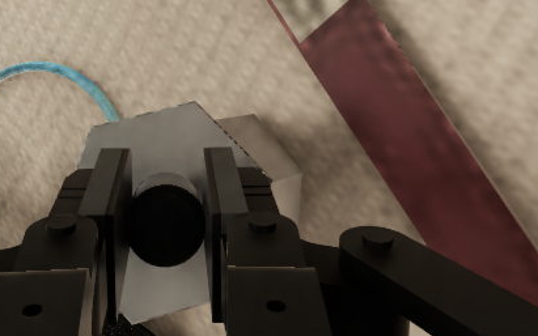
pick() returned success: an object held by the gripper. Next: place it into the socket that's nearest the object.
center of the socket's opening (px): [165, 207]
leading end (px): [166, 205]
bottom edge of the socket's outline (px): [164, 243]
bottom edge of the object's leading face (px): [166, 240]
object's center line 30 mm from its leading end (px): [165, 225]
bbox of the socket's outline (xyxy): [131, 172, 199, 242]
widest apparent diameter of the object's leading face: 68 px
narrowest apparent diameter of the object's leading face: 66 px
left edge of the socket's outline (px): [130, 207]
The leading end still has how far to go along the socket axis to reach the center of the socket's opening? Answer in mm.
Can't tell exactly from nearly end-on: about 0 to 14 mm. A side view would help.
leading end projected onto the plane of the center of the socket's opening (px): [166, 206]
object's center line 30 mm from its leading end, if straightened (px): [164, 200]
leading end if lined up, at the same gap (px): [165, 206]
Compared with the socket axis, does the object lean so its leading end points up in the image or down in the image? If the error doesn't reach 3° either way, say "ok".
up
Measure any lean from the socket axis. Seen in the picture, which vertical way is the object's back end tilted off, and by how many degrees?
Down, 10.3°
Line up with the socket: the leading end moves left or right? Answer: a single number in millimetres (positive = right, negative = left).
-0.4
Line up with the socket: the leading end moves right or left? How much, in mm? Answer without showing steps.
left, 0.4 mm
